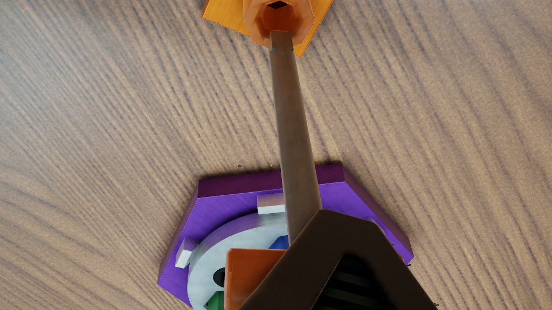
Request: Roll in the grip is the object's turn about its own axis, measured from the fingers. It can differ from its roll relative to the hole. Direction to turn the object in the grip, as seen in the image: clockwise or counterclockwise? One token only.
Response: clockwise
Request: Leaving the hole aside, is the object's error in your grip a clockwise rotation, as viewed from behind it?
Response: No
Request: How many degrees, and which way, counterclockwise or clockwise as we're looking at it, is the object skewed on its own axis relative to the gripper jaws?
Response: 9 degrees counterclockwise
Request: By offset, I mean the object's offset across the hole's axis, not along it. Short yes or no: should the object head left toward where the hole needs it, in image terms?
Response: No
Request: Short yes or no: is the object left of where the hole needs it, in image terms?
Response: Yes
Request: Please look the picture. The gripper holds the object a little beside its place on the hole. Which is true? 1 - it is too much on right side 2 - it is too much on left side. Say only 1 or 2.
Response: 2
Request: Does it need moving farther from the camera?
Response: No.
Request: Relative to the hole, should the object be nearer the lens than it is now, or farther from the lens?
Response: Nearer
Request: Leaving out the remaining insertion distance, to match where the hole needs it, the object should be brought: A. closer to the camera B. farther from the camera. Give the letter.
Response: A
